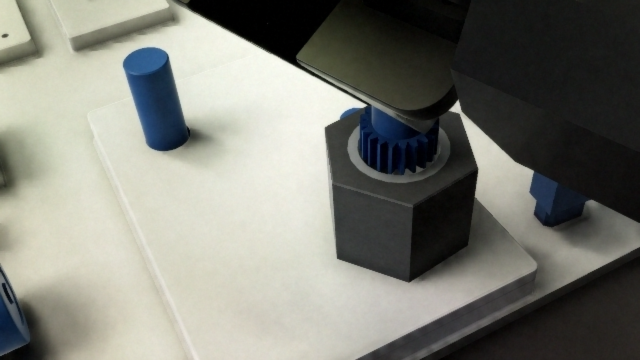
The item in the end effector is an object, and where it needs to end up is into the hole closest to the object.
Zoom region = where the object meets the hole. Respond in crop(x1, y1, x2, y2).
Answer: crop(320, 60, 480, 220)
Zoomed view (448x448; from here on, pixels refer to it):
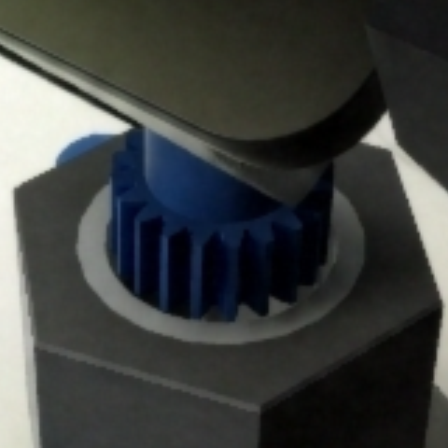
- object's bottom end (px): (218, 244)
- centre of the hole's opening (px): (220, 241)
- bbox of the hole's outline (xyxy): [104, 165, 336, 323]
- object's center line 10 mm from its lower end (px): (222, 173)
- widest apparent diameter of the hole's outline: 232 px
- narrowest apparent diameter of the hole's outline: 157 px
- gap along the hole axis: 2 mm
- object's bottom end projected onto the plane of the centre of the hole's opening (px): (218, 256)

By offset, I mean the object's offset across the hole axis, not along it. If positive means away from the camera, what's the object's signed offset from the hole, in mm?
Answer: -2 mm

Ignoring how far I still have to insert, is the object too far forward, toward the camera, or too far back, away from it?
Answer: It's too far forward.
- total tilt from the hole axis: 1°
